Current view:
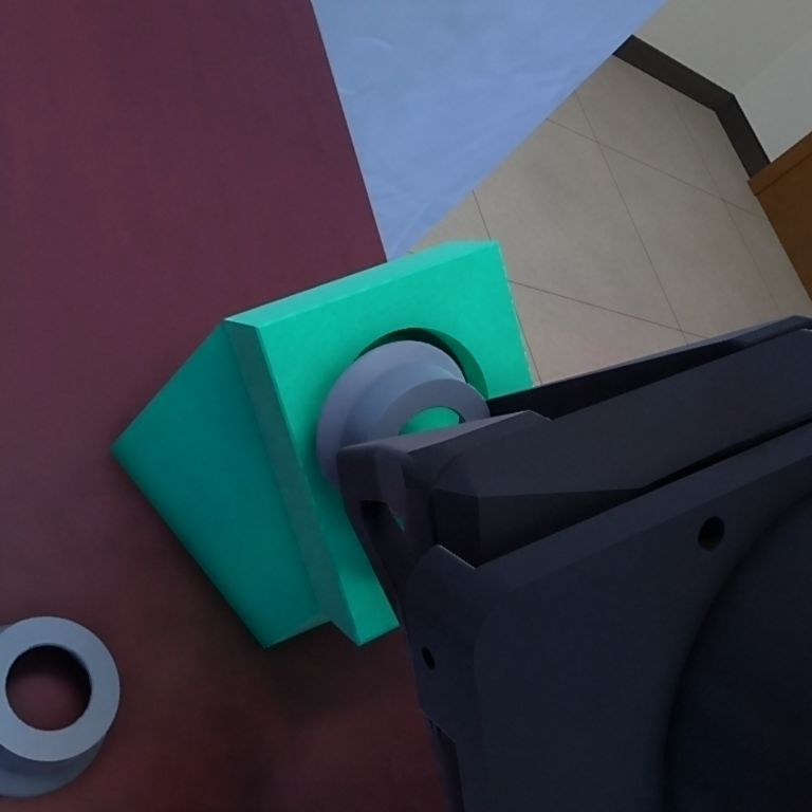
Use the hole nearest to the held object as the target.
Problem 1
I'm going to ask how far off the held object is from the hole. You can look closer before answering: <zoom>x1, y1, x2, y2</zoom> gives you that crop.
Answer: <zoom>220, 230, 570, 580</zoom>
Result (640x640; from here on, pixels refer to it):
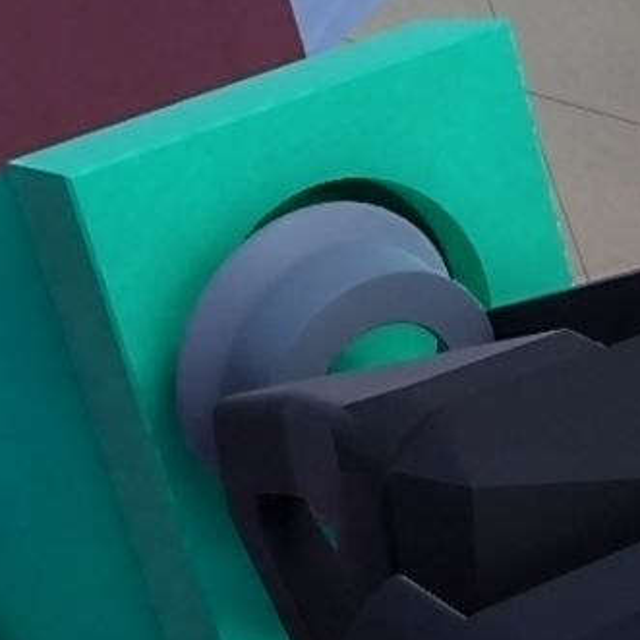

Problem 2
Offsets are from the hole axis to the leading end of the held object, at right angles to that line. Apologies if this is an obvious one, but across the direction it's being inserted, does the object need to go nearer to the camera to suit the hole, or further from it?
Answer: further

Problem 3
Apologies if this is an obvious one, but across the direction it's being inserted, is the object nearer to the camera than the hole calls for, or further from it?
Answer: nearer

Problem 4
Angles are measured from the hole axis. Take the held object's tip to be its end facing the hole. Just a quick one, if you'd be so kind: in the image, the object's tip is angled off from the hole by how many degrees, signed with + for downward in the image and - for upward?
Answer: -9°

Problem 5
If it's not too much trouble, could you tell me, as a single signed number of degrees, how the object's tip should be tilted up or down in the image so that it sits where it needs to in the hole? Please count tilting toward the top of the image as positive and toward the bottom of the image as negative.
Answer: -9°

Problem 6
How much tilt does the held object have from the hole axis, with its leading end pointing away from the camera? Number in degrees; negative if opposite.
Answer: -10

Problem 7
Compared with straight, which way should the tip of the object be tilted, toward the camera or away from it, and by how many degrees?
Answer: Away from the camera, 10°

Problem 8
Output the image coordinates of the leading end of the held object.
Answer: (319, 355)

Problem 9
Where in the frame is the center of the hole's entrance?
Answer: (355, 334)

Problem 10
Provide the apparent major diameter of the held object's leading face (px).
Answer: 321 px

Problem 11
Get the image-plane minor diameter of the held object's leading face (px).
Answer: 255 px

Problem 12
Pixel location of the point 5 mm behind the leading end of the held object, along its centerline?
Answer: (340, 370)

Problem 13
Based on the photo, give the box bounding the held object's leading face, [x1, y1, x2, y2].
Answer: [173, 201, 452, 503]

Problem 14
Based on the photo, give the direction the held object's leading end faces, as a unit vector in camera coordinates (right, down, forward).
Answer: [-0.51, -0.33, 0.80]

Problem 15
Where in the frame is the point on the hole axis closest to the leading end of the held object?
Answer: (378, 342)

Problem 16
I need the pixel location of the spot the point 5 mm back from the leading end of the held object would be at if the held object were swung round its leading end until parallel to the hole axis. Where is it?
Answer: (337, 362)

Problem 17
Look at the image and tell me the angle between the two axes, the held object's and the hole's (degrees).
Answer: 13 degrees
